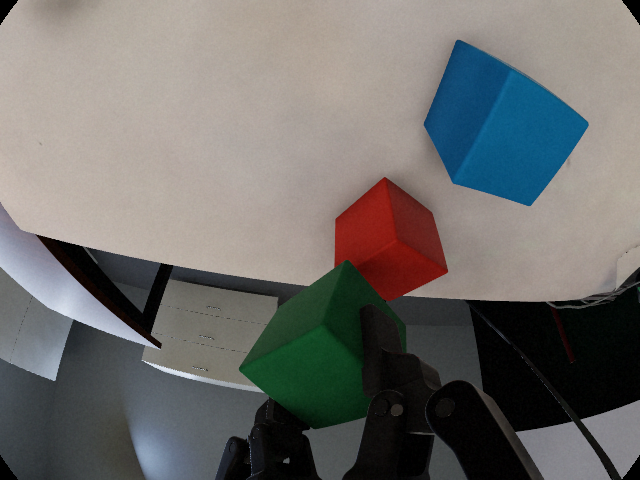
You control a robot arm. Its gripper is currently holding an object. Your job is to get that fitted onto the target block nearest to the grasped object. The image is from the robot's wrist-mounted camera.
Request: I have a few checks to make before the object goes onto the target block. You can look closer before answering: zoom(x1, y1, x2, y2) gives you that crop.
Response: zoom(210, 140, 550, 480)
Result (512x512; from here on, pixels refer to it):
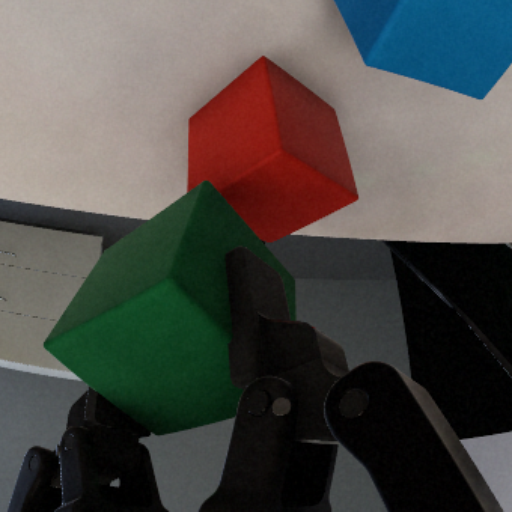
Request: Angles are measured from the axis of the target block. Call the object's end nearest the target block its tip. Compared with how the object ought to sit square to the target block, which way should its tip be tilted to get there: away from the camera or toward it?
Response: Toward it
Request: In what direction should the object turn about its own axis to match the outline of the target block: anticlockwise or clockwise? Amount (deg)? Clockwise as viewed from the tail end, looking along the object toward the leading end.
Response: Anticlockwise, 7°
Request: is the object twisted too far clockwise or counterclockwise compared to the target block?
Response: clockwise
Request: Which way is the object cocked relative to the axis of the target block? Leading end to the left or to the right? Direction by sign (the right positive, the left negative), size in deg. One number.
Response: 6
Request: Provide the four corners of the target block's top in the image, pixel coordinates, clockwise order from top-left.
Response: (184, 212), (280, 151), (361, 200), (270, 244)
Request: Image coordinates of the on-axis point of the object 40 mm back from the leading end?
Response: (170, 352)
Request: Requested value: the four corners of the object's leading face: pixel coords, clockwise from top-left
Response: (103, 249), (207, 176), (296, 279), (189, 332)
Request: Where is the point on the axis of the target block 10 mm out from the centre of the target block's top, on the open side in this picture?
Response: (277, 230)
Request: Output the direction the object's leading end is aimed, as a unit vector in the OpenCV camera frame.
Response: [0.24, -0.35, 0.90]
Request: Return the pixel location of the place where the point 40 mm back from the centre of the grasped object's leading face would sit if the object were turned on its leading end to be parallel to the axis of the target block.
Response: (195, 380)
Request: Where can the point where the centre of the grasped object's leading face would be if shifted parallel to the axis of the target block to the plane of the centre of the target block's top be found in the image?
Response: (198, 205)
